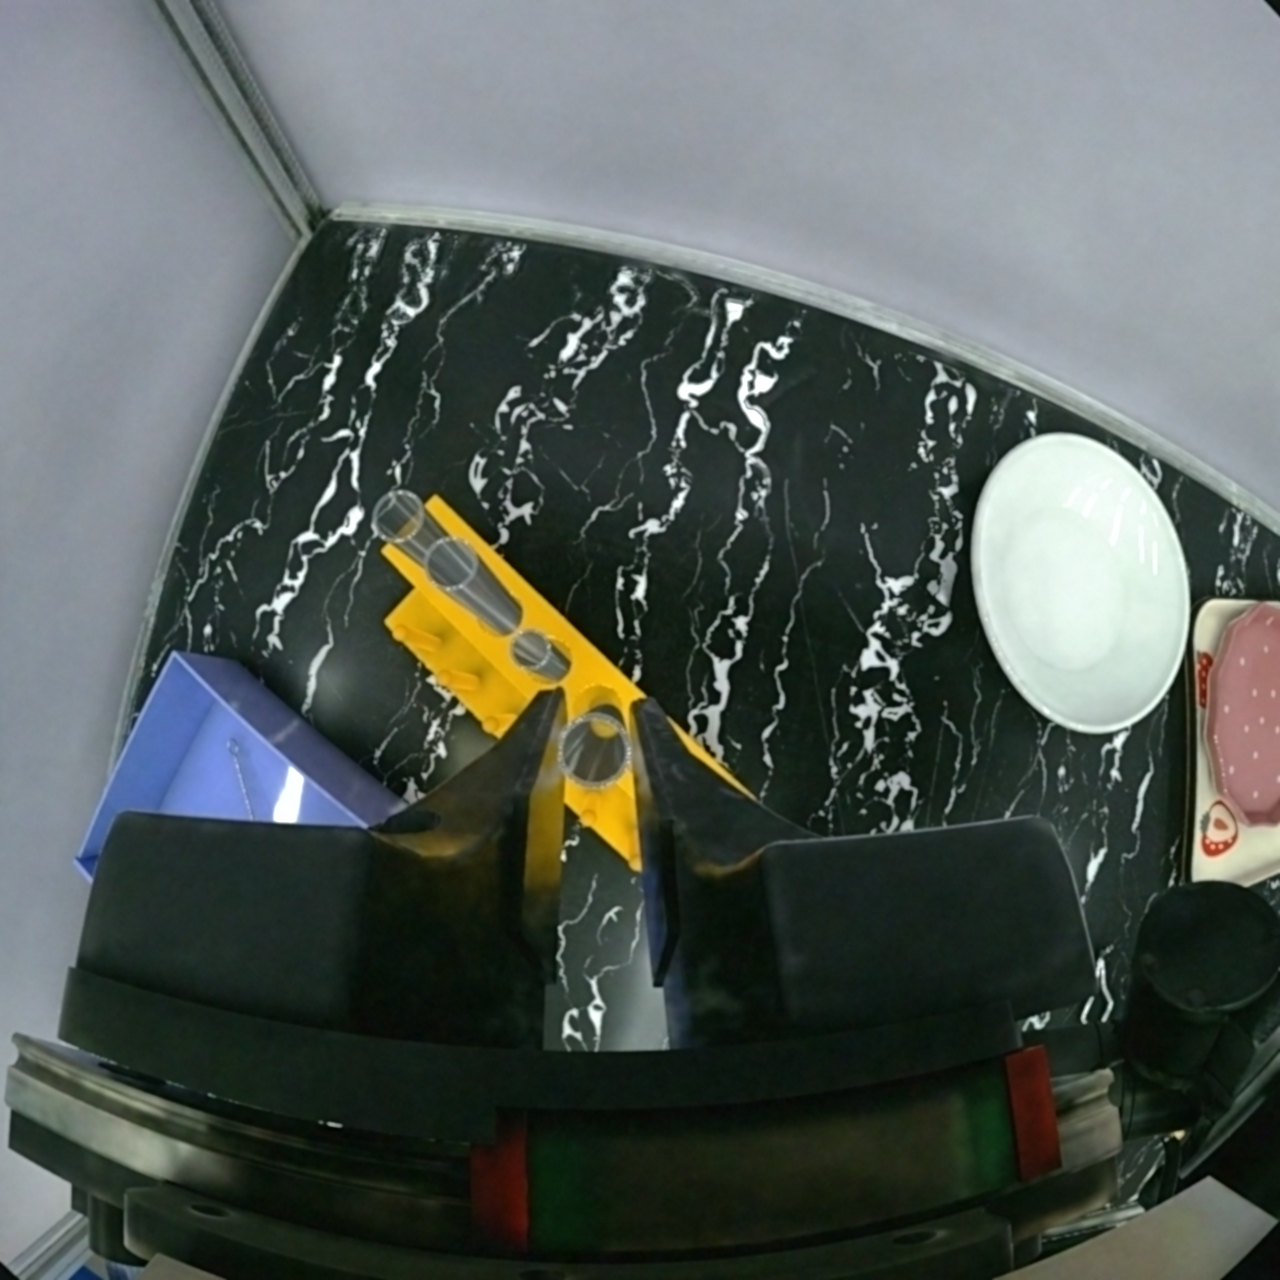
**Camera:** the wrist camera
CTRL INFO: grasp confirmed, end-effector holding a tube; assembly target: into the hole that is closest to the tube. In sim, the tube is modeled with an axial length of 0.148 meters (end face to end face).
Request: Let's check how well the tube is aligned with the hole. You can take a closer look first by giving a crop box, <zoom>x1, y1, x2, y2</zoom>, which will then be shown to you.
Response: <zoom>540, 650, 680, 790</zoom>
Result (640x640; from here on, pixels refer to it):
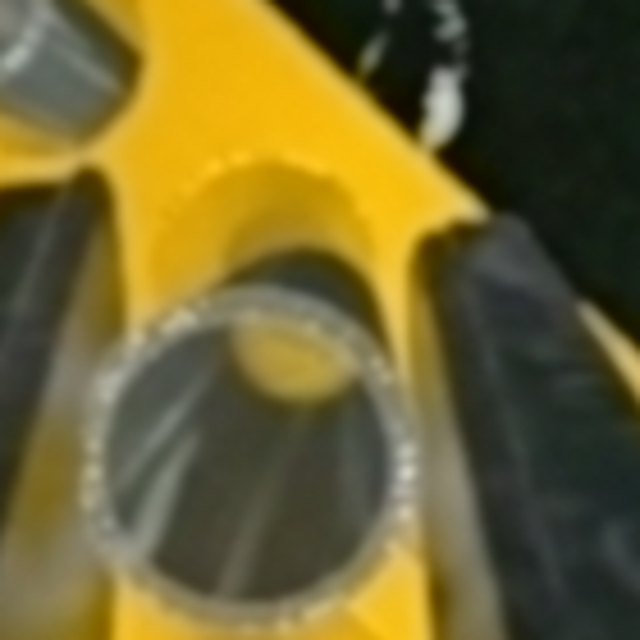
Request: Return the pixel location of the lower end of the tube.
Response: (304, 323)
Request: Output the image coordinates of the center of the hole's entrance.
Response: (265, 265)
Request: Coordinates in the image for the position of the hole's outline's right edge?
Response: (376, 265)
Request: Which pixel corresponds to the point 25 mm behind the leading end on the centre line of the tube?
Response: (298, 335)
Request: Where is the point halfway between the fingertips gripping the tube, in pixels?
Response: (254, 177)
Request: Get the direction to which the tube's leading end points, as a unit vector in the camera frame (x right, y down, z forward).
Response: [-0.03, 0.08, 1.00]
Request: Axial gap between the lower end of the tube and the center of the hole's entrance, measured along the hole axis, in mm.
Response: Unclear when looking along the axis: about 0 to 31 mm. A look from the side would help.
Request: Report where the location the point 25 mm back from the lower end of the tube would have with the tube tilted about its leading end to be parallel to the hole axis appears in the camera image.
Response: (299, 330)
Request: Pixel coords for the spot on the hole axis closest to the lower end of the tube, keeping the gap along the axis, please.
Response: (259, 266)
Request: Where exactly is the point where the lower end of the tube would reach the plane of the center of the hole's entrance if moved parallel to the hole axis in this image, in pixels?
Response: (307, 318)
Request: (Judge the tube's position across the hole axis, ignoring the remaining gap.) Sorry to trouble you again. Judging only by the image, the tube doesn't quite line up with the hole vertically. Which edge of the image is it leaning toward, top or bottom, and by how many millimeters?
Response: Bottom, 5 mm
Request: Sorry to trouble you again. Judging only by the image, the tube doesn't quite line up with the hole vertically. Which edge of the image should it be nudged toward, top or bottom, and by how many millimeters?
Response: Top, 5 mm
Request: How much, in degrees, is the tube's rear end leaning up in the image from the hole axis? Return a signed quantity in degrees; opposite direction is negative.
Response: -1.1
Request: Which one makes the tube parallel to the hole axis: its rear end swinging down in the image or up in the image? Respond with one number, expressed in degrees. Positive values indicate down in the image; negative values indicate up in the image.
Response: -1.1
